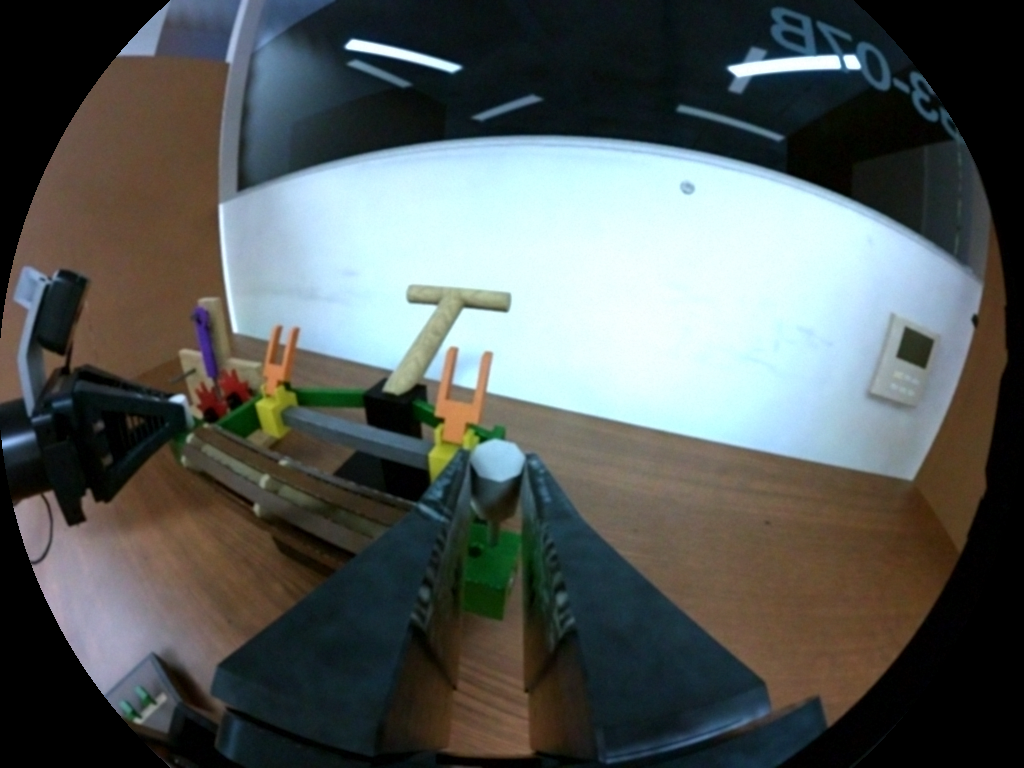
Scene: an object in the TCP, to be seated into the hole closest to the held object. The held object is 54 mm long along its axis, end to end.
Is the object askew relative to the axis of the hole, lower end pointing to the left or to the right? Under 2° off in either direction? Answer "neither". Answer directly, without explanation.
neither
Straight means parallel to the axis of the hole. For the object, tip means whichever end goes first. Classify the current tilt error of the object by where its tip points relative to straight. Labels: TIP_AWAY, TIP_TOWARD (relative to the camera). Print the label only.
TIP_AWAY
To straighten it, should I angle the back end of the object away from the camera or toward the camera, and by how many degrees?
Away from the camera, 12 degrees
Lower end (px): (493, 546)
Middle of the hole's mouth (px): (475, 550)
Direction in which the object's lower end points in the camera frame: [-0.06, 0.79, 0.62]
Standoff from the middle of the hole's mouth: 3 mm
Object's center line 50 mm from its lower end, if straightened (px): (497, 442)
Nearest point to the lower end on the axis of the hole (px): (475, 546)
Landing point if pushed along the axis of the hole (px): (492, 550)
